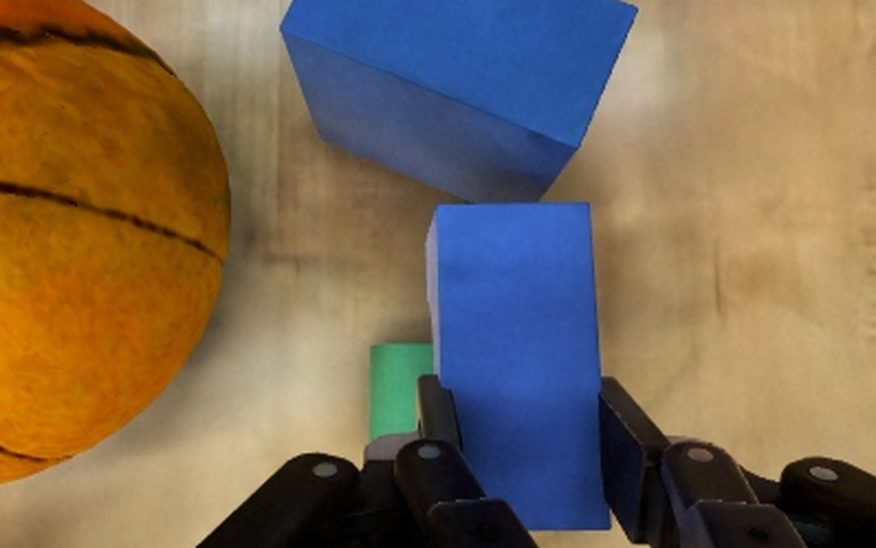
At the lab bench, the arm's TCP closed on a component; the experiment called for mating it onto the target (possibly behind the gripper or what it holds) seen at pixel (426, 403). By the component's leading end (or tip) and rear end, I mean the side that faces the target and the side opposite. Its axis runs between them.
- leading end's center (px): (493, 367)
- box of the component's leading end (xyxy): [425, 238, 565, 505]
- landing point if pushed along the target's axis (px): (489, 368)
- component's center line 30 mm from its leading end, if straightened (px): (508, 366)
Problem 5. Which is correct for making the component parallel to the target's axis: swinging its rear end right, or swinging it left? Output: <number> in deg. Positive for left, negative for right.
+3
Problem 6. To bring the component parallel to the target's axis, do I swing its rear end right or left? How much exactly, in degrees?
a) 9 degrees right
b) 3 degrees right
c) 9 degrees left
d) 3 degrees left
d
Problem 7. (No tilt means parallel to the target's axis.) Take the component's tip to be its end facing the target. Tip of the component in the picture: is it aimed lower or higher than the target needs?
lower
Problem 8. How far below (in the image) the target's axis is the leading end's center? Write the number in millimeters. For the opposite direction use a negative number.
-10.3
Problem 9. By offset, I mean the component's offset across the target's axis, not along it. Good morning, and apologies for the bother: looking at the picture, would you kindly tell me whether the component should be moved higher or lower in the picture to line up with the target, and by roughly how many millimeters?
Lower, by 10.3 mm
